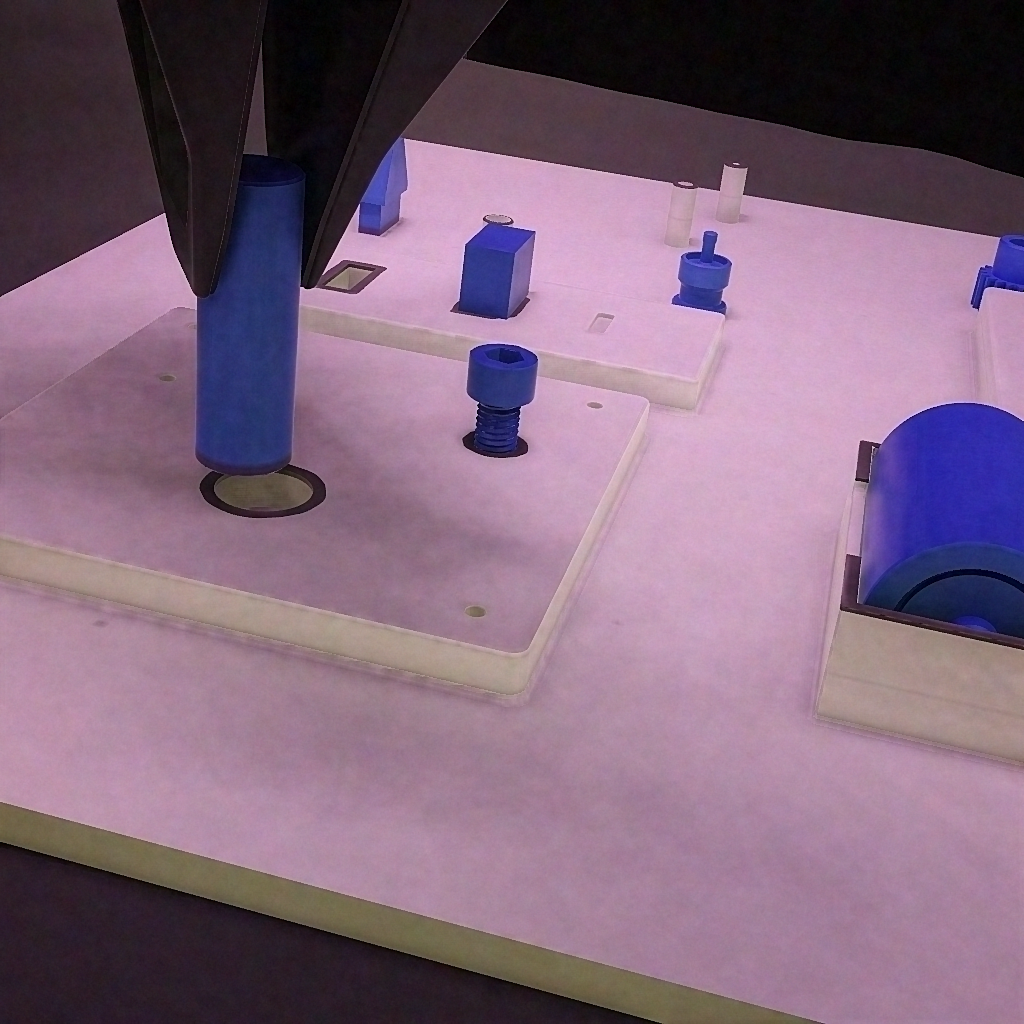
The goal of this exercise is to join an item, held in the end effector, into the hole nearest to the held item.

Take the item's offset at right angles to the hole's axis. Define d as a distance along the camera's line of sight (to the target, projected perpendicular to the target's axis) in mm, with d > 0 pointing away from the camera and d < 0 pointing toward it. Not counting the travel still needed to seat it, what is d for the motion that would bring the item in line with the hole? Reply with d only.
4.6
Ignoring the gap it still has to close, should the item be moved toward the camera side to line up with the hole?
No
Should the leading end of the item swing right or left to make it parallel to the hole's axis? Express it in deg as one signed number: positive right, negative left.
+1
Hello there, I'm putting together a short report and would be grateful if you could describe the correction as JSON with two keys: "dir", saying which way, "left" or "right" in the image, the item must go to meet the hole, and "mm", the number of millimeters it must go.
{"dir": "right", "mm": 3.5}
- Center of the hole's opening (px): [263, 488]
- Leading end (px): [243, 456]
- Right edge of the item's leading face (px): [292, 458]
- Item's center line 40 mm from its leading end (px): [250, 227]
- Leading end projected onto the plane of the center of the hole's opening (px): [242, 500]
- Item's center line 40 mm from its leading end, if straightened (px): [248, 225]
